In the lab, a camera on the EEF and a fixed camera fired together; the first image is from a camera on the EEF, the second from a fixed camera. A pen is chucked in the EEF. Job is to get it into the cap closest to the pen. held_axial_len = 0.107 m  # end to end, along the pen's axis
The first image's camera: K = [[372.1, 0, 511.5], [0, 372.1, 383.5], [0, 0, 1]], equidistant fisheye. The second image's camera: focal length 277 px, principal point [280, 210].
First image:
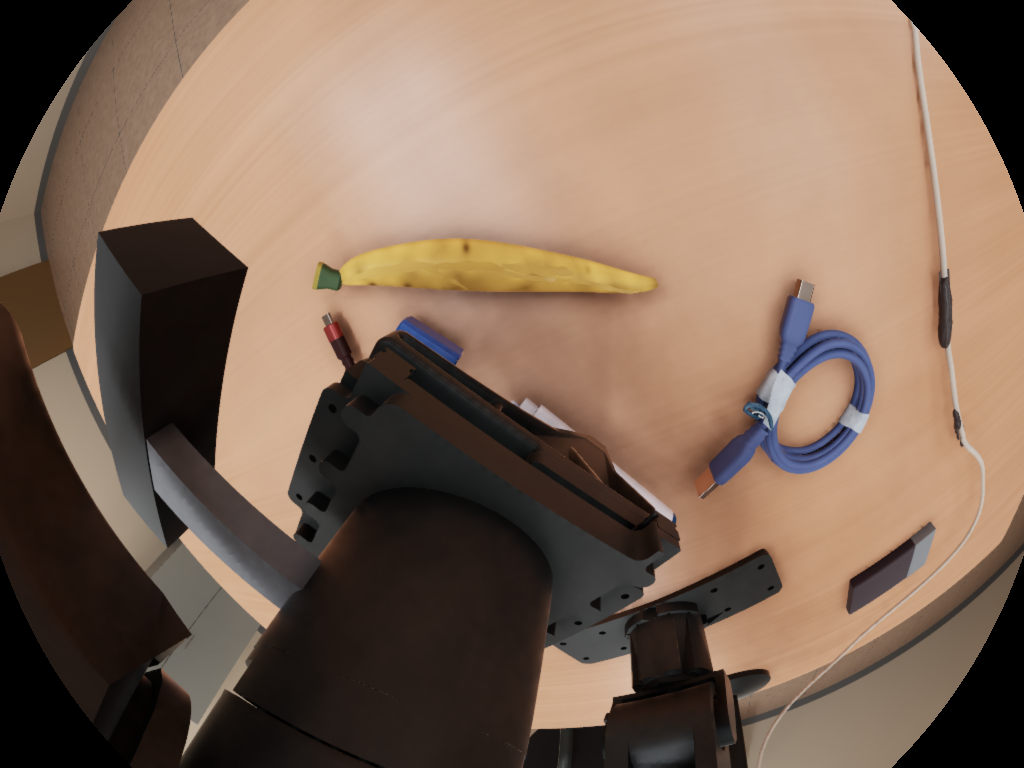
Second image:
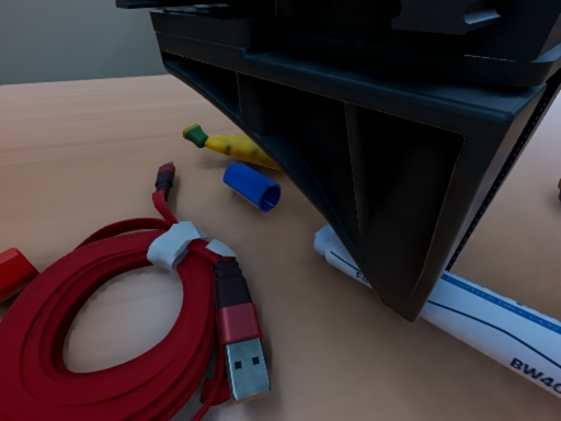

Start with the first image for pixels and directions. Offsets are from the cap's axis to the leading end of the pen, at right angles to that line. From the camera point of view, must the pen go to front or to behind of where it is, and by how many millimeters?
To front, 3 mm

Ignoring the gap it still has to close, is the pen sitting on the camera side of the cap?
No

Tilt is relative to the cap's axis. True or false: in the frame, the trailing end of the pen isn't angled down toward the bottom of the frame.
False

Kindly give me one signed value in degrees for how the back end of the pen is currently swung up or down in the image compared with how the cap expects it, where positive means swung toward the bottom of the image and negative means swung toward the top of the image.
+5.7°

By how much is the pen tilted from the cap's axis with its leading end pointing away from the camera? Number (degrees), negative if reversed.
+8.4
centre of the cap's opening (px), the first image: [454, 365]
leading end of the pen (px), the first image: [509, 401]
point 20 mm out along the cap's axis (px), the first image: [489, 388]
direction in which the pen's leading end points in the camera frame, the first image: [-0.78, -0.63, 0.04]
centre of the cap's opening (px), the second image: [270, 198]
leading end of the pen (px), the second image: [315, 234]
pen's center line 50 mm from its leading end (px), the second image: [422, 289]
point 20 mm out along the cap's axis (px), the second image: [298, 216]
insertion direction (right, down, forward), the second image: [-0.71, -0.47, 0.53]
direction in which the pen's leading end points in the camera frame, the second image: [-0.68, -0.34, 0.65]
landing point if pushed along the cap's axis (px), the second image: [268, 203]
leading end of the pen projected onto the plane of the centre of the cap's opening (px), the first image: [454, 365]

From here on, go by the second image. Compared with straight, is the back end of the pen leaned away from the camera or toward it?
Toward the camera

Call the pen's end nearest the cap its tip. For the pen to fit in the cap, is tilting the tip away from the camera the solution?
No
